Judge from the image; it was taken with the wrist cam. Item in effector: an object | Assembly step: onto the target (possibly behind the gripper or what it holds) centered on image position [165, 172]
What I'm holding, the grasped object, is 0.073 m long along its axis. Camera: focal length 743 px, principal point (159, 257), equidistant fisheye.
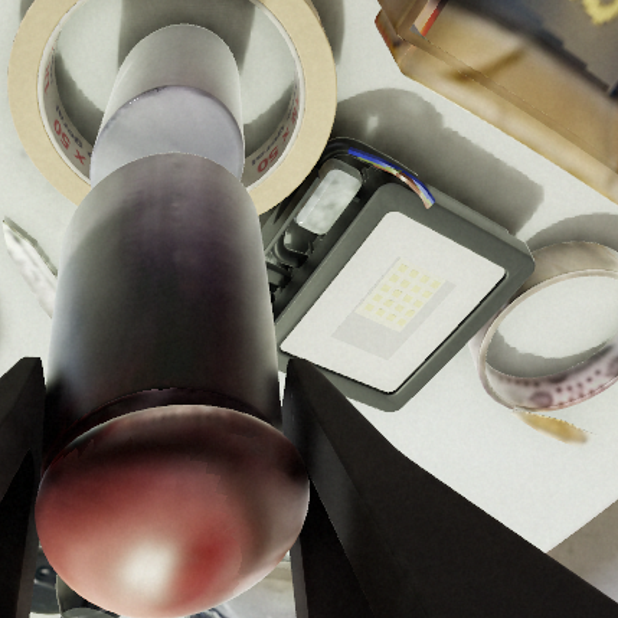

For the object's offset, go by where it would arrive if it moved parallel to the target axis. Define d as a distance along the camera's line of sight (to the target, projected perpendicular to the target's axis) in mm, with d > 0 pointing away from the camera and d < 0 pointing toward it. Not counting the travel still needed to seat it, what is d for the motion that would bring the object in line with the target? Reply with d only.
7
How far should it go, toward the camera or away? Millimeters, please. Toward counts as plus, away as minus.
-7 mm
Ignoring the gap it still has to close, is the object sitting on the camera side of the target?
Yes
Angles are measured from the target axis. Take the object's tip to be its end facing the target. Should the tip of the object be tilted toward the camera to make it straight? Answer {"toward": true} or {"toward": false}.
{"toward": true}
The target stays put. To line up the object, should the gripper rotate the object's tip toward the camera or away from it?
Rotate the tip 4° toward the camera.
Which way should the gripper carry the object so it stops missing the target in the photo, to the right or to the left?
It should carry it to the left.
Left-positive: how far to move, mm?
1 mm
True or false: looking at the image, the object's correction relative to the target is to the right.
False
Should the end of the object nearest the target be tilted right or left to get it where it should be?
right
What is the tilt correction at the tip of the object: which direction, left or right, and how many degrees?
Right, 4°
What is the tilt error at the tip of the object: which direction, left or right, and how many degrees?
Left, 4°
